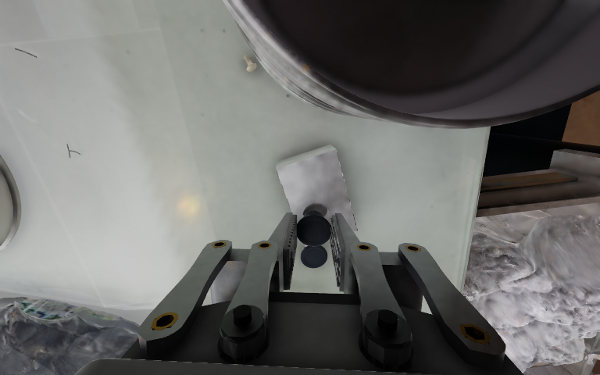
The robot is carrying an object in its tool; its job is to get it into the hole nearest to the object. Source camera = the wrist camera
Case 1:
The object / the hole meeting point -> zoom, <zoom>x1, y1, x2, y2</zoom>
<zoom>250, 150, 350, 250</zoom>
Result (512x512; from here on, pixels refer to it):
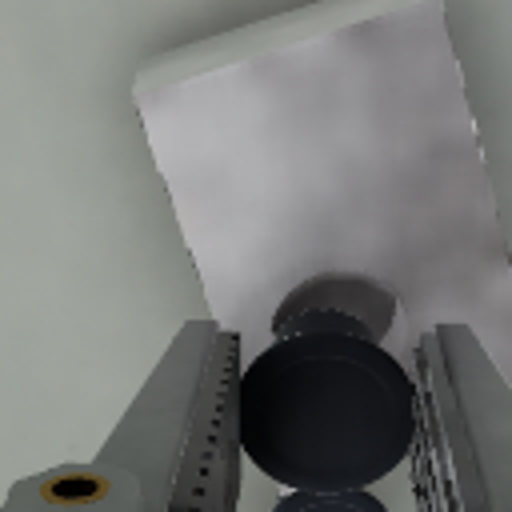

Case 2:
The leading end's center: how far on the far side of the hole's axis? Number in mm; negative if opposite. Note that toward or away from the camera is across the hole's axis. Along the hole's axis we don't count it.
-2.8

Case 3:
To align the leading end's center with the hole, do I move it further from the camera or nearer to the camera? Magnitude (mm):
2.8 mm further

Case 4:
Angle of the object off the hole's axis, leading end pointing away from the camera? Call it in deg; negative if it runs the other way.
0

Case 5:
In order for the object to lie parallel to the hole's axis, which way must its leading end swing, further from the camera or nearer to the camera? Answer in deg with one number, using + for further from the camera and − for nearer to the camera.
0

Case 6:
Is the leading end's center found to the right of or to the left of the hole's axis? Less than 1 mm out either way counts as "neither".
left

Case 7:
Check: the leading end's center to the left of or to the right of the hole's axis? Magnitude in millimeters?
2.9 mm left

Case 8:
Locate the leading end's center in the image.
(325, 356)

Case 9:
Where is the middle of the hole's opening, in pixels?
(339, 333)

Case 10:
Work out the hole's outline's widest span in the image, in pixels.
137

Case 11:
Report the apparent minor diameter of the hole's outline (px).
122

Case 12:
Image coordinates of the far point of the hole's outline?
(354, 392)

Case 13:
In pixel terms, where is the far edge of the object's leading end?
(337, 403)

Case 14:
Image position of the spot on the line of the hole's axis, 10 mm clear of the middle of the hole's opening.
(347, 363)

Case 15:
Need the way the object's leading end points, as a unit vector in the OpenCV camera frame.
[0.05, -0.36, 0.93]

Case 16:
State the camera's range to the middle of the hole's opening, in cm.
18.7 cm

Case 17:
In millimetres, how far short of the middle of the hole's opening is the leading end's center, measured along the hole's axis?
11.4 mm

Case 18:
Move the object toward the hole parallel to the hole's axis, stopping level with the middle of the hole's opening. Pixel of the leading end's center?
(316, 323)

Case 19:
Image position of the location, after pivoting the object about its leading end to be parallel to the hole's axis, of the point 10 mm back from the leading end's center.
(333, 389)
